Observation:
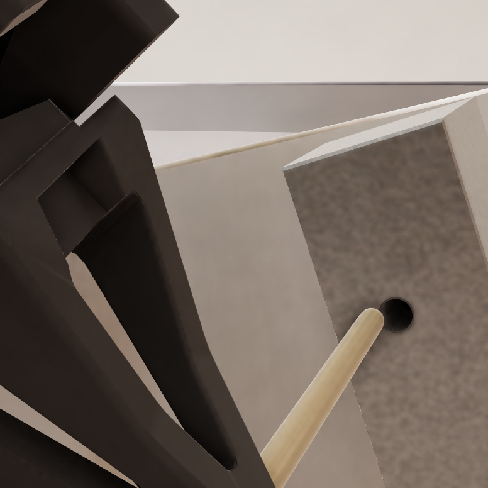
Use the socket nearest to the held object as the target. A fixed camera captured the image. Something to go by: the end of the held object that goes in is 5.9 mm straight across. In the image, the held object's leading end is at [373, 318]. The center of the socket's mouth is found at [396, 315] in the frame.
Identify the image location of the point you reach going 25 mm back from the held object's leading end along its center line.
[345, 359]
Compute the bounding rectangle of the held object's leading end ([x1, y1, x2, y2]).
[360, 306, 385, 329]
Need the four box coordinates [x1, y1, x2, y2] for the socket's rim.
[380, 299, 412, 331]
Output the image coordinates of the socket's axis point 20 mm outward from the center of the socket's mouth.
[375, 336]
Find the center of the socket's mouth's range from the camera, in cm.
41.2 cm
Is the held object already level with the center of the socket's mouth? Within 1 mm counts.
no
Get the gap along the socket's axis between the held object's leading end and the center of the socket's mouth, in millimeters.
12.1
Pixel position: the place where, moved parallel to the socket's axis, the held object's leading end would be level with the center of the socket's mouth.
[385, 305]
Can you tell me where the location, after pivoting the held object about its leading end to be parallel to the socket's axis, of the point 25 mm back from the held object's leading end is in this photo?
[344, 346]
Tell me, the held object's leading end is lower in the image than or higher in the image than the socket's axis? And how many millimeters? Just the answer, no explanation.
2.0 mm higher
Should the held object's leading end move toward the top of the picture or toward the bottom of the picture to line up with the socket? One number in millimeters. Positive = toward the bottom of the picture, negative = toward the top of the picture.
2.0
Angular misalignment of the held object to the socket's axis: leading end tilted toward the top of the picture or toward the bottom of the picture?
up
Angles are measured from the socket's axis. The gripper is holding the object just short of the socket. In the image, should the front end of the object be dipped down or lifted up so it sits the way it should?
down
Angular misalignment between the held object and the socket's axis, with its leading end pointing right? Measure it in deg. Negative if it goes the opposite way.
0
